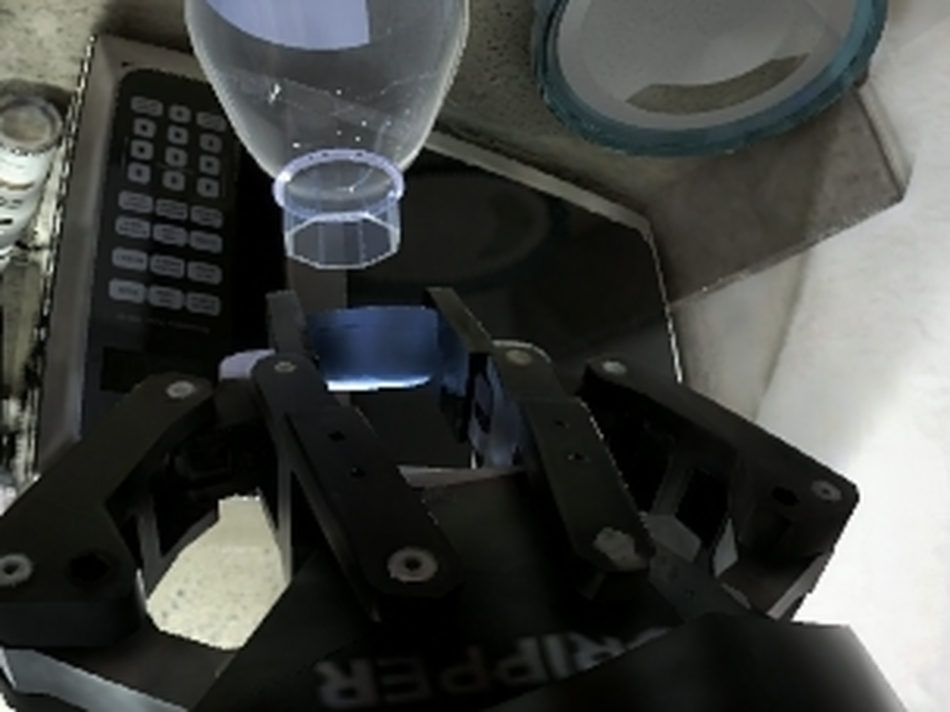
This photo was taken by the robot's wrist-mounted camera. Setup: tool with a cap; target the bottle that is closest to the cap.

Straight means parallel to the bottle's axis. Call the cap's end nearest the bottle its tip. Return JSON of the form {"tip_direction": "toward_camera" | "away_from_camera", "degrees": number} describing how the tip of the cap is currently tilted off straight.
{"tip_direction": "toward_camera", "degrees": 15}

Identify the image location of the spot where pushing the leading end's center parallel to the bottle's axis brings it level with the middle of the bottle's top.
(362, 265)

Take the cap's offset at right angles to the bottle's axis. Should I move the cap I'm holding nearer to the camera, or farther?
I should move it nearer.

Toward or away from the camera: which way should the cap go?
Toward the camera

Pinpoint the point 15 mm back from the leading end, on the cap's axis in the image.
(369, 380)

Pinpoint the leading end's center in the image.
(365, 315)

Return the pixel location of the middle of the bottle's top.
(342, 243)
